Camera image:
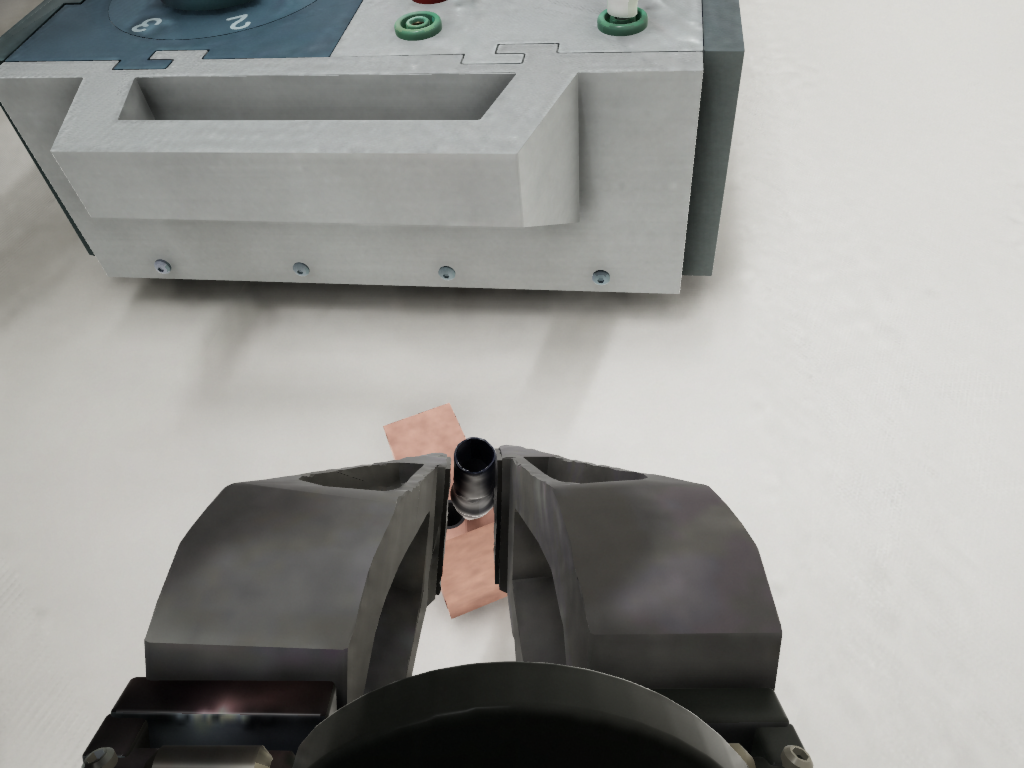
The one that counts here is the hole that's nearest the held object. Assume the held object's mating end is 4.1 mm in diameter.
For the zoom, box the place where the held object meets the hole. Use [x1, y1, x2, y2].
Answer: [410, 390, 590, 570]
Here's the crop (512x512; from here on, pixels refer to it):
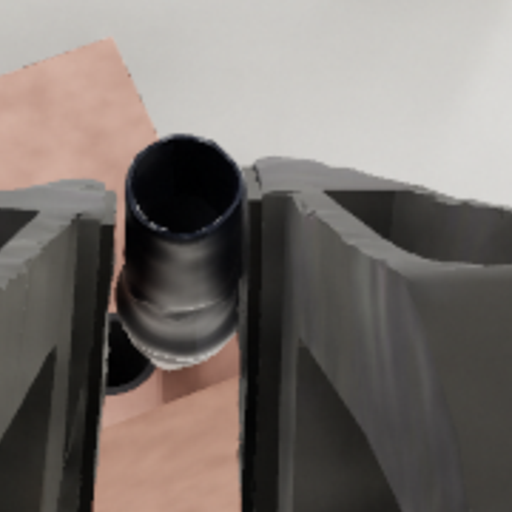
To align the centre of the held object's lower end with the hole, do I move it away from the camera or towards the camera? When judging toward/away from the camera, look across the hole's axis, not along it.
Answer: away
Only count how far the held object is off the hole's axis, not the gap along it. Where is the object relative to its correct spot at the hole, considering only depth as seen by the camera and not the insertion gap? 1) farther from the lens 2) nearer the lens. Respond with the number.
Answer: 2
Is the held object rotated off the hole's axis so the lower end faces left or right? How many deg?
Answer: left, 3 degrees
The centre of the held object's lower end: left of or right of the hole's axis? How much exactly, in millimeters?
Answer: right, 4.4 mm
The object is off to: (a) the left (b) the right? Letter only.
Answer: b
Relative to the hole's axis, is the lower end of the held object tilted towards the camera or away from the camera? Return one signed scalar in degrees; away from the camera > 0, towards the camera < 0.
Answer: 19
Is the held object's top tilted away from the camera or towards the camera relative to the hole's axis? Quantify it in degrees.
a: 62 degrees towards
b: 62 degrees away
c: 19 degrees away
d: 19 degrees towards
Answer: d
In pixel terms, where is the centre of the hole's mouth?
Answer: x=112, y=353
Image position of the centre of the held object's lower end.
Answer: x=170, y=351
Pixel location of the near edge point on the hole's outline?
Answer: x=120, y=386
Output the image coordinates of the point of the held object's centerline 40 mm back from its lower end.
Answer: x=175, y=189
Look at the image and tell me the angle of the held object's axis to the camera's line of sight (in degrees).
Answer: 14 degrees
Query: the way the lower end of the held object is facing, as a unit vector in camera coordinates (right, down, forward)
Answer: [-0.06, 0.40, 0.91]
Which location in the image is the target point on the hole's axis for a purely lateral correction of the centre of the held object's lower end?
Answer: x=111, y=348
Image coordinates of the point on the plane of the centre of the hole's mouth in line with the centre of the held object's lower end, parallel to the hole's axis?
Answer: x=171, y=357
